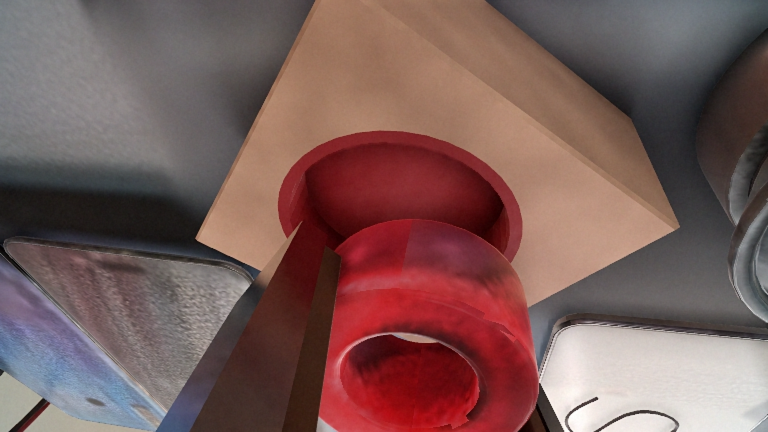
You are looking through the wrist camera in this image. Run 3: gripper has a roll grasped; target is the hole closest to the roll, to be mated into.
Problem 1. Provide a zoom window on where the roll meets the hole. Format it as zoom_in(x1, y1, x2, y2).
zoom_in(160, 12, 580, 432)
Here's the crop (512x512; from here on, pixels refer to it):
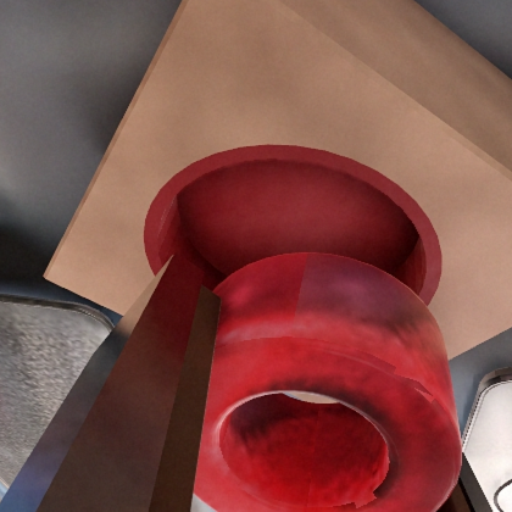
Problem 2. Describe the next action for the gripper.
Swing the roll's tail end 14° further from the camera, pivoting on its leading end. Move the roll 5.0 mm to the left and 6.0 mm nearer to the camera. Then slide it straight in.
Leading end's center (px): (316, 354)
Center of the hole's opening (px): (287, 269)
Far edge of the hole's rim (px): (280, 345)
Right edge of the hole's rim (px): (422, 288)
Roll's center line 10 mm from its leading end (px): (307, 417)
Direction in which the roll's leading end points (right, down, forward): [0.16, -0.51, 0.84]
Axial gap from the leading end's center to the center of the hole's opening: 8.1 mm
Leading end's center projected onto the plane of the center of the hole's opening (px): (321, 304)
